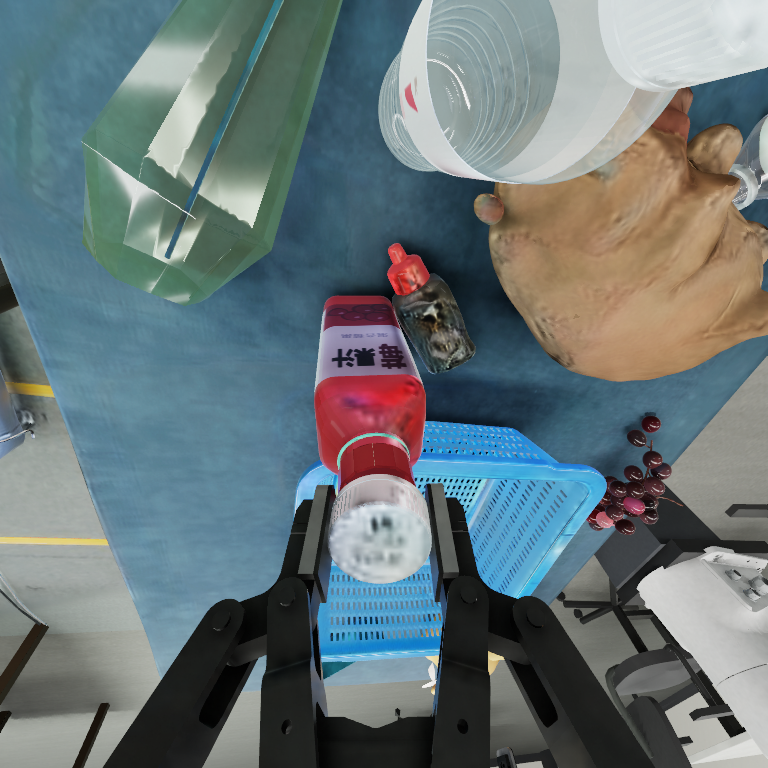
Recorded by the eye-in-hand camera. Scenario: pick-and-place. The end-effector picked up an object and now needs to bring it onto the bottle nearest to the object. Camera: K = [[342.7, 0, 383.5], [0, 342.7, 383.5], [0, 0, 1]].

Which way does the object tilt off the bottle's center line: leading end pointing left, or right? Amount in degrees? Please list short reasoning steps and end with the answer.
Leading end at [380, 514]
10 mm back along its center line: [379, 532]
If it were straight, that would be at [382, 536]
The difference has a component of 2.2 px left
At about 2.57 px/mm, that's 2.2 / 2.57 = 0.9 mm
Its tail end leans asin(0.9 / 10) = 5° that way, so its leading end points right
So: 5° right

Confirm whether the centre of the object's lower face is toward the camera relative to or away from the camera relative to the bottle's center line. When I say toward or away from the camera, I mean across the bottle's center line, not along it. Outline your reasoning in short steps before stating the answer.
Leading end at [380, 514], bottle at [377, 492]
Gap along the axis ≈ 9.5 mm
Pushed straight on, it lands at [377, 496]
Its miss has a component of 3.4 px away from the camera
Scale that way ≈ 1.51 px/mm
Offset = 3.4 / 1.51 = 2.3 mm
So: Away

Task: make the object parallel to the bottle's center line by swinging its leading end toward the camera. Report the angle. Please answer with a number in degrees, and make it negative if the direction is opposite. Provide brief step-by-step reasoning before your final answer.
Leading end at [380, 514]
10 mm back along its center line: [379, 532]
If it were straight, that would be at [382, 536]
The difference has a component of 3.6 px toward the camera
At about 1.52 px/mm, that's 3.6 / 1.52 = 2.4 mm
Its tail end leans asin(2.4 / 10) = 14° that way, so its leading end points away from the camera
So: 14

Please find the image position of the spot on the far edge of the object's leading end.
[383, 552]

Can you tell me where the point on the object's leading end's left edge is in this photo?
[332, 518]

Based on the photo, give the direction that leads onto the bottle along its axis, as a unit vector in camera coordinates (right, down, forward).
[-0.11, -0.54, 0.83]

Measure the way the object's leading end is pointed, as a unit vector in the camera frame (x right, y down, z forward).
[0.00, -0.34, 0.94]

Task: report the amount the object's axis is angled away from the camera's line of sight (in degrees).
41

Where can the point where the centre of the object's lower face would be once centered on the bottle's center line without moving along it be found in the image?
[379, 511]

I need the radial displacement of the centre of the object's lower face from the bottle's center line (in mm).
2.2
